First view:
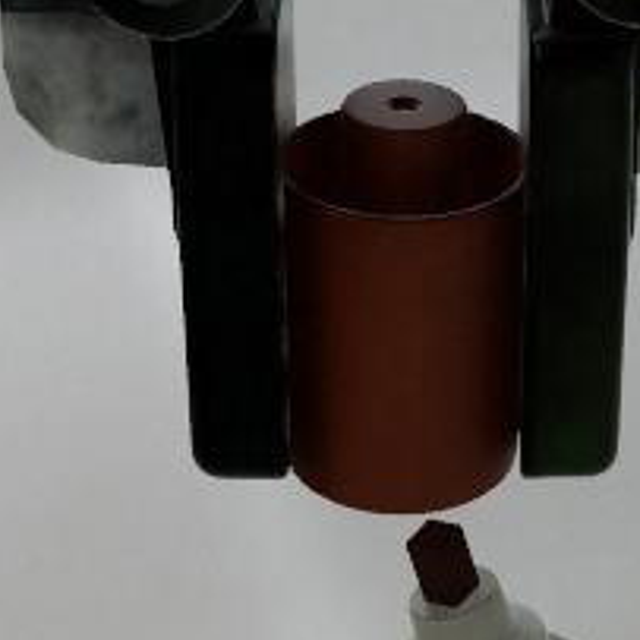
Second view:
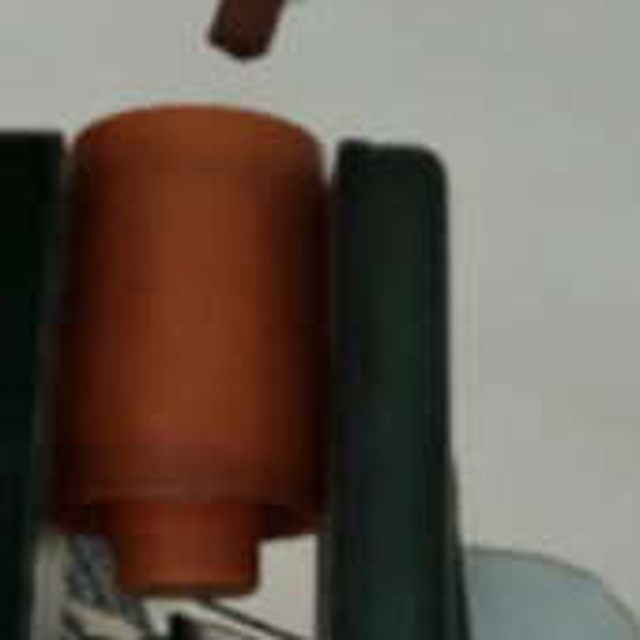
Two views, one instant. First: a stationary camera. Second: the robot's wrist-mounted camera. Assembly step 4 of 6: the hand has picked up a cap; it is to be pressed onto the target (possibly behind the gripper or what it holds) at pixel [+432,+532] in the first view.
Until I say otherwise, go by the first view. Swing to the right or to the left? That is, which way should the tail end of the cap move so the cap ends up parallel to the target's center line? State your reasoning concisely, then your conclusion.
Leading end at (401, 450)
30 mm back along its center line: (404, 106)
If it were straight, that would be at (287, 116)
The difference has a component of 113.1 px to the right
At about 13.78 px/mm, that's 113.1 / 13.78 = 8.2 mm
Its tail end leans asin(8.2 / 30) = 16° that way, so its leading end points to the left
So: Left
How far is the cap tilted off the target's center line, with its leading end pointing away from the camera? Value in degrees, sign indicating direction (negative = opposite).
4
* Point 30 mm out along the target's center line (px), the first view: (324, 212)
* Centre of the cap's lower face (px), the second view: (197, 152)
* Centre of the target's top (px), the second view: (236, 48)
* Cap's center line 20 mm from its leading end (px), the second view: (190, 434)
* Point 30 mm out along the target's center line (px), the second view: (100, 441)
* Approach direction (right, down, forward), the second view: [0.28, -0.87, 0.40]
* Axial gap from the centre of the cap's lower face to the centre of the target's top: 8.5 mm
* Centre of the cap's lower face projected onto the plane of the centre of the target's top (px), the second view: (233, 50)
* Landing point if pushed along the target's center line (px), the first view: (430, 535)
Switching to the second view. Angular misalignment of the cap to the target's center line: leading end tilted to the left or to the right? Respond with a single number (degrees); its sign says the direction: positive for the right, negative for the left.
-16
